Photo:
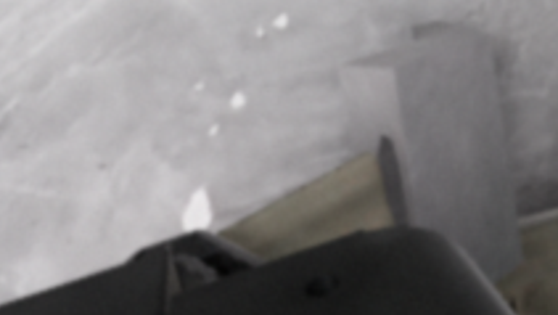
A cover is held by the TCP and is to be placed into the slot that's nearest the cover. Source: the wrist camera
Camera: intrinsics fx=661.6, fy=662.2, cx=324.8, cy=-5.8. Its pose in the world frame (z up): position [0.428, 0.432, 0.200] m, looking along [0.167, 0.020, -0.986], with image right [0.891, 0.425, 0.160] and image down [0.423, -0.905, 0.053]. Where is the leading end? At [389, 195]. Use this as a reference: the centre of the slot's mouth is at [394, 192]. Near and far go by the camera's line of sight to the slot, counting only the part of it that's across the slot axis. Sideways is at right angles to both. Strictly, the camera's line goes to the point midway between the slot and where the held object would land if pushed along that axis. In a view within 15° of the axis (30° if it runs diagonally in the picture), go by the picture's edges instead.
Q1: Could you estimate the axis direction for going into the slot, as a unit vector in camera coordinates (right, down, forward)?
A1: [0.76, -0.17, 0.63]
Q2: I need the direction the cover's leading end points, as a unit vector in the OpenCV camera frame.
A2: [0.80, -0.30, 0.51]
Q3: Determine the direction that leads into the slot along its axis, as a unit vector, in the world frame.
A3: [0.71, 0.49, -0.51]
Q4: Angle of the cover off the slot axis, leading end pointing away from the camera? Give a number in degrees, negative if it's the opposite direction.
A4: -10
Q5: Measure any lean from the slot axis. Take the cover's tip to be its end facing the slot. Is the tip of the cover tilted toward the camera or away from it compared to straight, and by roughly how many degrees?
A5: Toward the camera, 10°
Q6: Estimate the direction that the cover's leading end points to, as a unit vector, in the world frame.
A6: [0.67, 0.63, -0.39]
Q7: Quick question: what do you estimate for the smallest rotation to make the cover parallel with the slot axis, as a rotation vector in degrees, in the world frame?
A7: [-7, 4, -6]
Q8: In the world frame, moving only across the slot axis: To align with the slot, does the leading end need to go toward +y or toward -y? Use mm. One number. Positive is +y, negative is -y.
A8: 0.2
